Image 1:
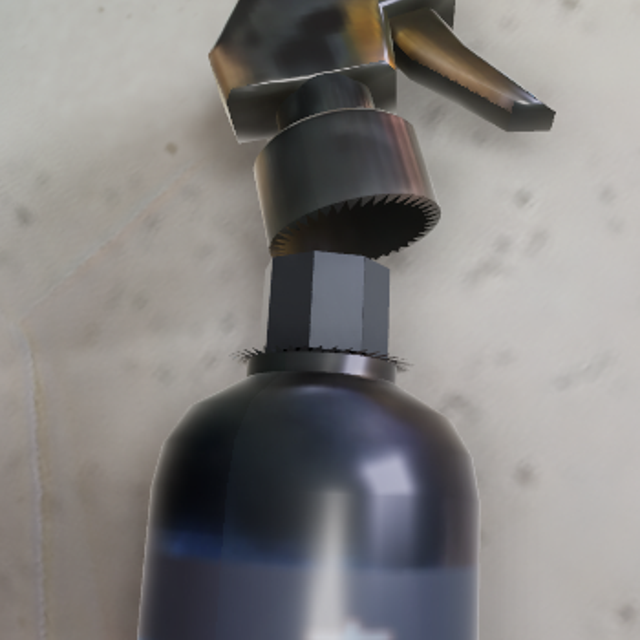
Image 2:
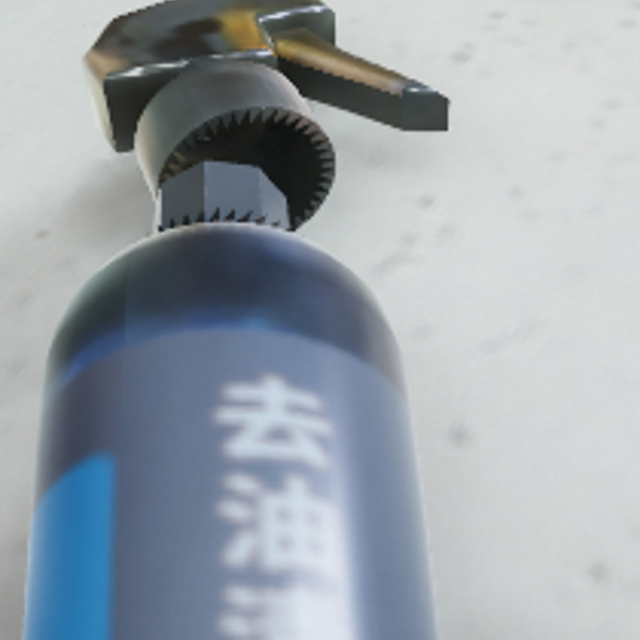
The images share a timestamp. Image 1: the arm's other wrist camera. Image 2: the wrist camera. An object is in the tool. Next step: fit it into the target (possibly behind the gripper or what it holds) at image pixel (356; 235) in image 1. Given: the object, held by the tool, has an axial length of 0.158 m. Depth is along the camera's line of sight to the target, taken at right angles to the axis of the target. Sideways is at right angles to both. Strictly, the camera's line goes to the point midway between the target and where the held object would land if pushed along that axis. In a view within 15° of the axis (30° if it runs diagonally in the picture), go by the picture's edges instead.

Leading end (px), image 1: (326,270)
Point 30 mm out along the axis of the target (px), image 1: (399,403)
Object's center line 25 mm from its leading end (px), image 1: (319,417)
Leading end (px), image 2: (219,208)
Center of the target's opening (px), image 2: (248,183)
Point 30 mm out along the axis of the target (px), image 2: (308,300)
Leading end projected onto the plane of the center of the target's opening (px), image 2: (210,191)
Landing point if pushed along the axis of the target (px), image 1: (320,243)

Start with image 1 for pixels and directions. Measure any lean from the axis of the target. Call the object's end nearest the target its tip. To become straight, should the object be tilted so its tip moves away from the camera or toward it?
It should be tilted so its tip moves away from the camera.

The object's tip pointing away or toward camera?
toward

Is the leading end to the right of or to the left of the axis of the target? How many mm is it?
6 mm left

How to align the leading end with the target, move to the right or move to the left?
Right

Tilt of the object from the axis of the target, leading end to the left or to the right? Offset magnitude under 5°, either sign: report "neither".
Right

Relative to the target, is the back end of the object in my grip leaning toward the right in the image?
No
